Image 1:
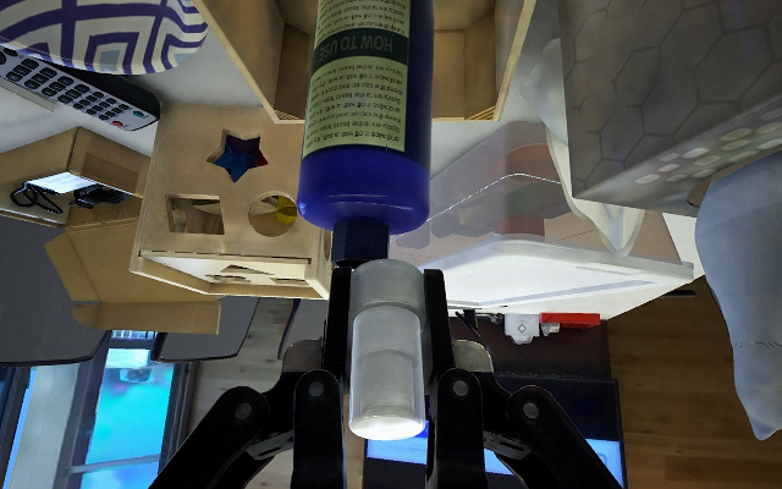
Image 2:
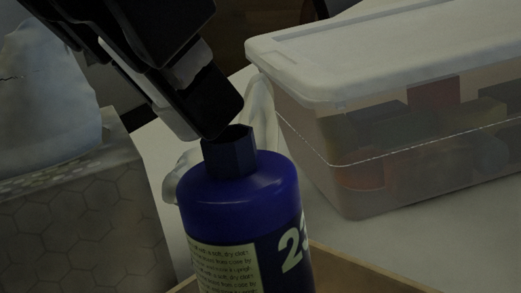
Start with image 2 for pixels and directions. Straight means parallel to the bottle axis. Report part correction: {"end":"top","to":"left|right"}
{"end":"top","to":"right"}
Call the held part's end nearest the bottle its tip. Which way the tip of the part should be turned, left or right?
It should be turned to the left.
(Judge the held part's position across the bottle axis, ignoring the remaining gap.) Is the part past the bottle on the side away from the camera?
Yes
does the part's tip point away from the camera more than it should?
yes
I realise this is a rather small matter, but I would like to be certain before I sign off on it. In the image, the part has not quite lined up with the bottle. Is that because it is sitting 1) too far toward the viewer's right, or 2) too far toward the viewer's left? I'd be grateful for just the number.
2
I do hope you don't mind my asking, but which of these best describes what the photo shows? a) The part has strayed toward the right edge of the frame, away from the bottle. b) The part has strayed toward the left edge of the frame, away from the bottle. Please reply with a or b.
b
